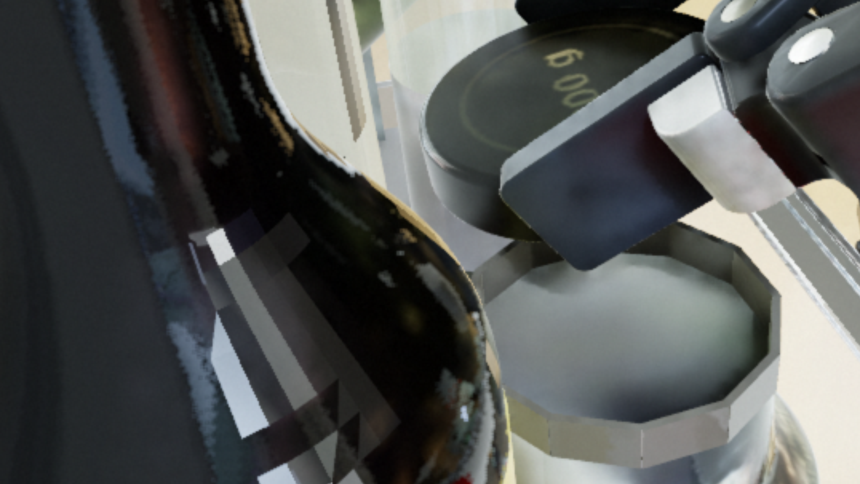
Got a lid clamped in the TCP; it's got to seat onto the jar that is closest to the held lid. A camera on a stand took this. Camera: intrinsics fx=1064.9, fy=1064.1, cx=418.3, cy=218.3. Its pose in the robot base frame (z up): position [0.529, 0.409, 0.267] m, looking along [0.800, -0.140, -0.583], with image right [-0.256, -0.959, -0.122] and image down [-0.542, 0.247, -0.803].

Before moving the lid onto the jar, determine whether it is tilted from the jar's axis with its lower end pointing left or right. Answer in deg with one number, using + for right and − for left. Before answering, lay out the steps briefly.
Lower end at [588, 140]
10 mm back along its center line: [579, 94]
If it were straight, that would be at [586, 92]
The difference has a component of 7.2 px left
At about 5.76 px/mm, that's 7.2 / 5.76 = 1.2 mm
Its back end leans asin(1.2 / 10) = 7° that way, so its lower end points right
=> 7
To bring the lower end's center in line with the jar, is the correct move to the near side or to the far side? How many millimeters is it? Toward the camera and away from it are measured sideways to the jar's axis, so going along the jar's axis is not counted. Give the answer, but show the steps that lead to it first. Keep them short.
Lower end at [588, 140], jar at [616, 307]
Gap along the axis ≈ 11.8 mm
Pushed straight on, it lands at [590, 193]
Its miss has a component of 113.7 px to the far side
Scale that way ≈ 3.51 px/mm
Offset = 113.7 / 3.51 = 32.4 mm
=> Near side, 32.4 mm
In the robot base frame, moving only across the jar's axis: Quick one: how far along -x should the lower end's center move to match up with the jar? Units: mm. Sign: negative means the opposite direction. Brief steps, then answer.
Move right ≈ 4.0 mm, along [-0.37, -0.93, 0.00]
Move to the far side ≈ -32.3 mm, along [0.93, -0.37, 0.00]
x: 4.0 × -0.37 + -32.3 × 0.93 = -31.5 mm
=> 31.5
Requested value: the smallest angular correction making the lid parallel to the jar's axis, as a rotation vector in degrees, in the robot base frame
[7, -2, 0]
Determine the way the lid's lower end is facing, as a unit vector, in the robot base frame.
[-0.03, -0.12, -0.99]
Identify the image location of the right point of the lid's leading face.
[757, 116]
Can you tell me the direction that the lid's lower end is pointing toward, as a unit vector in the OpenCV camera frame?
[0.25, 0.78, 0.57]
